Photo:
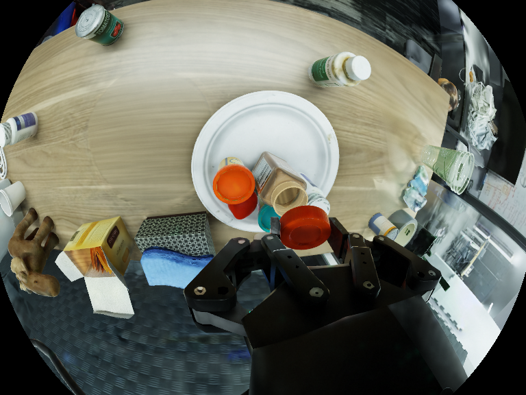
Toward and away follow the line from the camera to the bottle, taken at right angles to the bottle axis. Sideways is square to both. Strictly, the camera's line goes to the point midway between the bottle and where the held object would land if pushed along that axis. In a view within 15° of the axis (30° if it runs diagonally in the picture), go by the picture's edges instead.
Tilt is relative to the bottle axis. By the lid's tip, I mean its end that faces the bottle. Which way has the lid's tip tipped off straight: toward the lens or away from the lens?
Toward the lens, by 4°.
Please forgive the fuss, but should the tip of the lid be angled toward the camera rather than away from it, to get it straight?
No
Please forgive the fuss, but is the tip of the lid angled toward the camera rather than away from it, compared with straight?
Yes
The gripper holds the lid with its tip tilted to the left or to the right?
The tip is tilted to the right.
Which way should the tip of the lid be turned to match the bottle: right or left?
Left
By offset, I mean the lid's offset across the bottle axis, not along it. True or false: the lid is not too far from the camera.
False
